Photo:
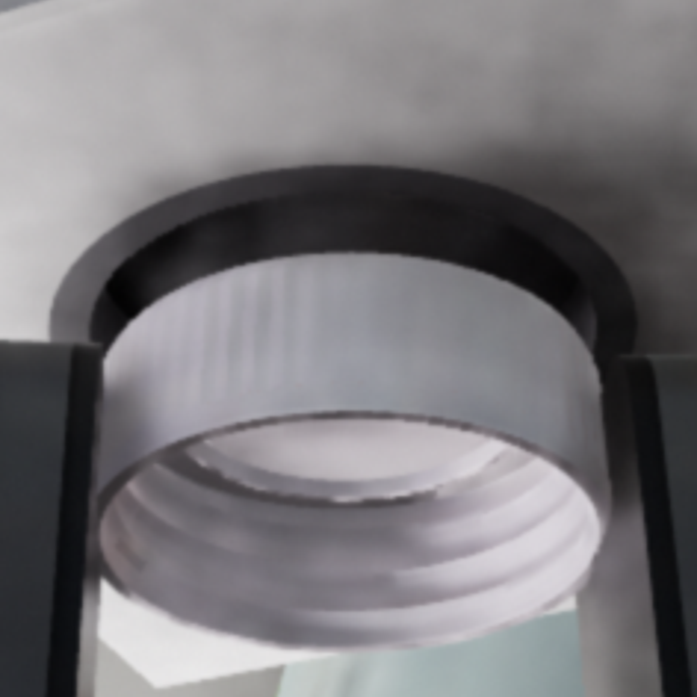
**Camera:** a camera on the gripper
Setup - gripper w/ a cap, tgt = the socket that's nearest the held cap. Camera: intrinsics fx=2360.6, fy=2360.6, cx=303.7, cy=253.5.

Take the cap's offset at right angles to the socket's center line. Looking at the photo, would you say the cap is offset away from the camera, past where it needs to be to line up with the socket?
No
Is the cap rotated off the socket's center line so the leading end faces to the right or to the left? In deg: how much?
0.2° right
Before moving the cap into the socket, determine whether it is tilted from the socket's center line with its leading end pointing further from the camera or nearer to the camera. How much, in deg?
1.4° nearer
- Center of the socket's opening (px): (342, 342)
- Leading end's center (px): (347, 382)
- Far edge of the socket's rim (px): (344, 469)
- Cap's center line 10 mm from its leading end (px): (349, 522)
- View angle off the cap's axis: 59.3°
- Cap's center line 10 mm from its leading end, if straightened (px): (349, 521)
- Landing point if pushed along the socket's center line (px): (346, 329)
